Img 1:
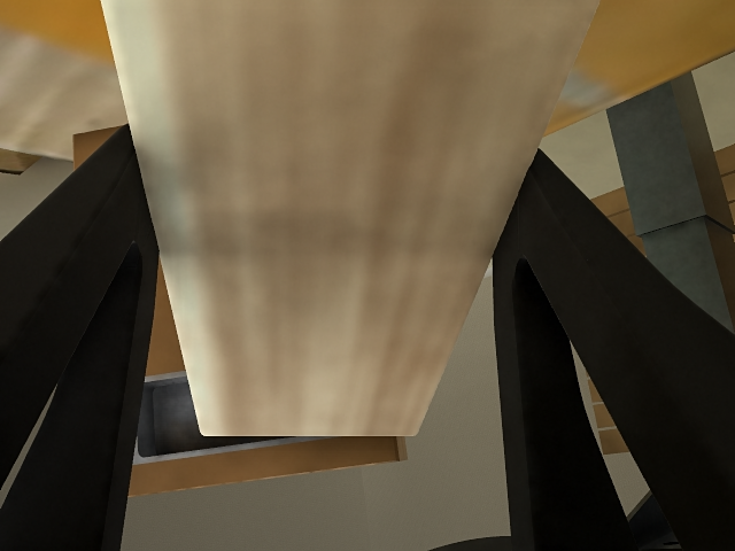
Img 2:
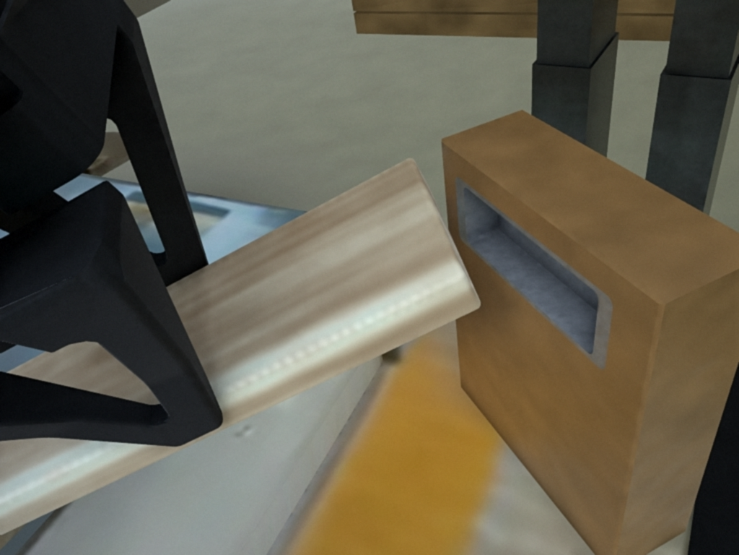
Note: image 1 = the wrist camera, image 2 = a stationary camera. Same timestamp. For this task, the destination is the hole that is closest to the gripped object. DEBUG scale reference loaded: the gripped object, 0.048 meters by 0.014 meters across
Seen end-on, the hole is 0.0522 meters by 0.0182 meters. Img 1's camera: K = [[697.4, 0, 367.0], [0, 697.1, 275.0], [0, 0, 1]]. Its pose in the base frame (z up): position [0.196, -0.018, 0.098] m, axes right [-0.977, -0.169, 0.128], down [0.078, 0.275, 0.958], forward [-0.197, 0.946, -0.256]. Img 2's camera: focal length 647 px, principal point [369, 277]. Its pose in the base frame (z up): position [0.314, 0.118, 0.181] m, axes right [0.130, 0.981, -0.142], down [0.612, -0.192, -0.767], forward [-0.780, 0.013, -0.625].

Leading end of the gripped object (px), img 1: [310, 408]
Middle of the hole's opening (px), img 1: [238, 405]
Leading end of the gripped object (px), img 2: [445, 225]
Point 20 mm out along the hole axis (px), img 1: [210, 400]
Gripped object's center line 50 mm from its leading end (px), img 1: [322, 284]
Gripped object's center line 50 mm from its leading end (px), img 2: [278, 310]
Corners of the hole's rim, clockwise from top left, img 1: [134, 383], [339, 353], [348, 429], [138, 458]
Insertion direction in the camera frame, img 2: [0.90, -0.37, 0.25]
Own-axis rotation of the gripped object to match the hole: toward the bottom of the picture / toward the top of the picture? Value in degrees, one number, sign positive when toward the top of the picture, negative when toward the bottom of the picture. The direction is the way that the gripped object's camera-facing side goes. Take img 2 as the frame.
4.6
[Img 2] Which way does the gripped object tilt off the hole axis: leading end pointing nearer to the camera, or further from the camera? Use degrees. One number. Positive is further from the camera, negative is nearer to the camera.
-24.8
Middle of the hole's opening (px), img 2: [522, 263]
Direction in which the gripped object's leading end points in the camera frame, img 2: [0.88, -0.44, -0.18]
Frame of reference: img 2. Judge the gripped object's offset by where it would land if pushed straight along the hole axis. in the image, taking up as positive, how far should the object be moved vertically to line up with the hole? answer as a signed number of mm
-15.9 mm
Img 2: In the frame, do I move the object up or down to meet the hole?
down
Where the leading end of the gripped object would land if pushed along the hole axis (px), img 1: [319, 411]
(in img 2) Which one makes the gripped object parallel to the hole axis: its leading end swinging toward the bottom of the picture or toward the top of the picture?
Down
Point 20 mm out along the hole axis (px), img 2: [450, 294]
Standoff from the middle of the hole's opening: 9.6 mm
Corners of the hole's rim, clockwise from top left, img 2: [463, 185], [599, 294], [592, 357], [466, 241]
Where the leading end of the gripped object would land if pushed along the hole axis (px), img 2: [477, 212]
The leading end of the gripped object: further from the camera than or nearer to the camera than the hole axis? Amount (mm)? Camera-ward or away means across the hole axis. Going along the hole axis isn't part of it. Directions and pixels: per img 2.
Further, 12.2 mm
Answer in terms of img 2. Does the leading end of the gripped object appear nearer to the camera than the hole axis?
No
